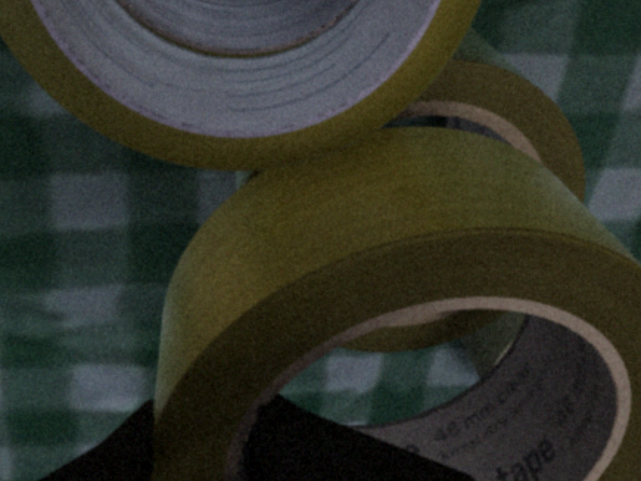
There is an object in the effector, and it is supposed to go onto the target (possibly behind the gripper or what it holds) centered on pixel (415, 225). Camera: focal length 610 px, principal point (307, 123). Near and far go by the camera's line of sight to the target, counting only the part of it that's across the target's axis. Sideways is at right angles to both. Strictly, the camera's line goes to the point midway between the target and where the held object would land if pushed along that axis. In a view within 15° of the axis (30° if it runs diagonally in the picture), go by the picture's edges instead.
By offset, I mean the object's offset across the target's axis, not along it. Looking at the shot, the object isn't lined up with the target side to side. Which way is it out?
Left
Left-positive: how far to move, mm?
-18 mm
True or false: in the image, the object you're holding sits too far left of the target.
True
